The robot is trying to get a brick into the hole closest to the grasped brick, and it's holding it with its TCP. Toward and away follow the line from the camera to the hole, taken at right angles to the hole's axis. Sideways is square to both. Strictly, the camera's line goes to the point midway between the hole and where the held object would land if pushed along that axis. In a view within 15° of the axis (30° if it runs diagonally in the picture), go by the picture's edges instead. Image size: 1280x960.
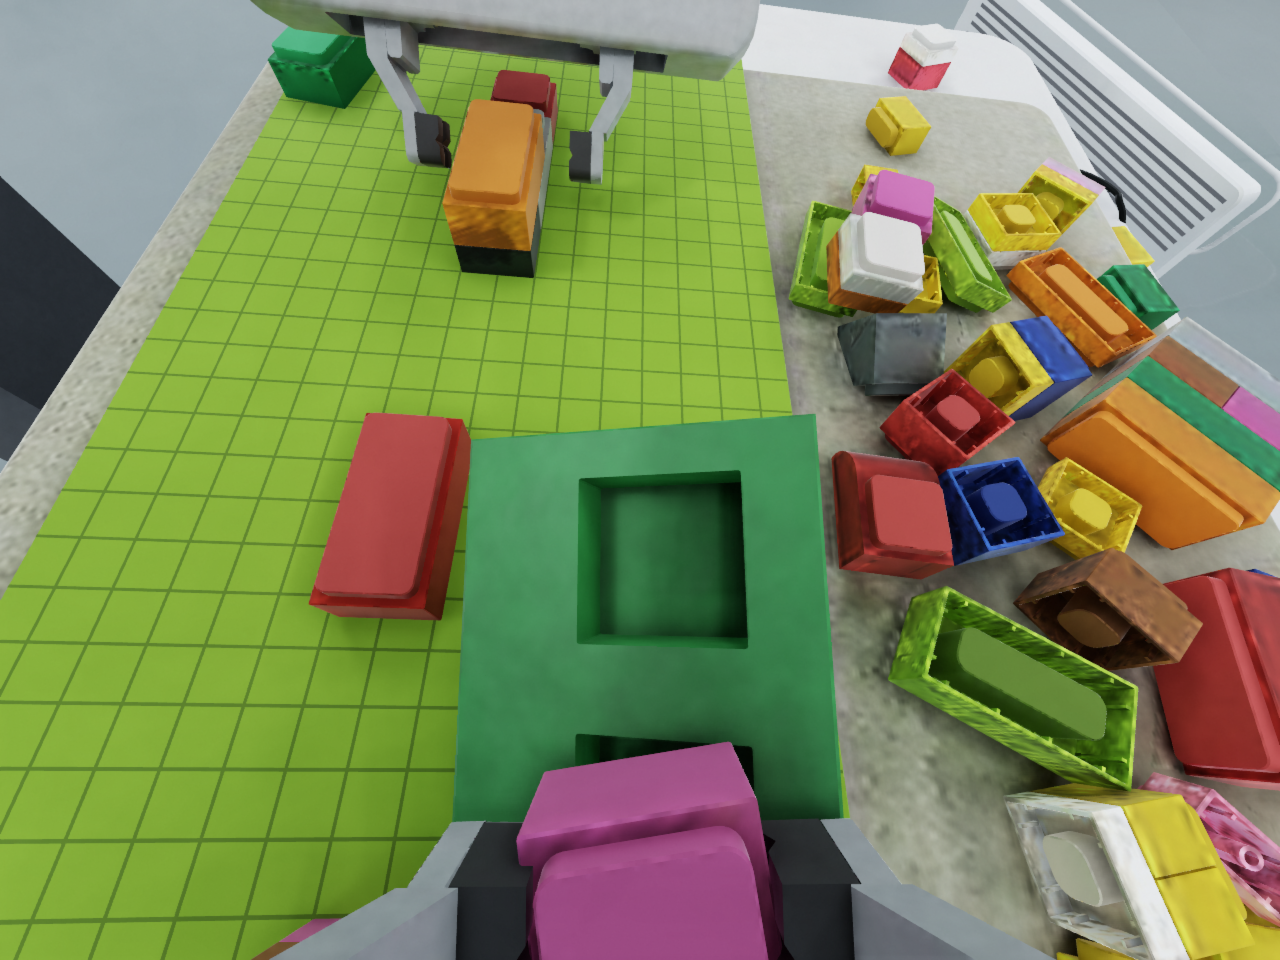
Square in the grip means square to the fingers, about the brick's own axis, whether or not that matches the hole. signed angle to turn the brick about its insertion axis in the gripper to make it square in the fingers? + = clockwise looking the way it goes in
+8°

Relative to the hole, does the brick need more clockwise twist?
Yes.

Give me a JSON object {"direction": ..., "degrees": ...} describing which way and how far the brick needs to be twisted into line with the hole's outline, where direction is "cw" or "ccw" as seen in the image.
{"direction": "cw", "degrees": 8}

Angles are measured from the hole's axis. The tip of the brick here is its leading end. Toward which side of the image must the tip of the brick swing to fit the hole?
Right

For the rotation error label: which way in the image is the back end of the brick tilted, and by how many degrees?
Right, 14°

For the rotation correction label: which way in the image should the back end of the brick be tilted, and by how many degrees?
Left, 14°
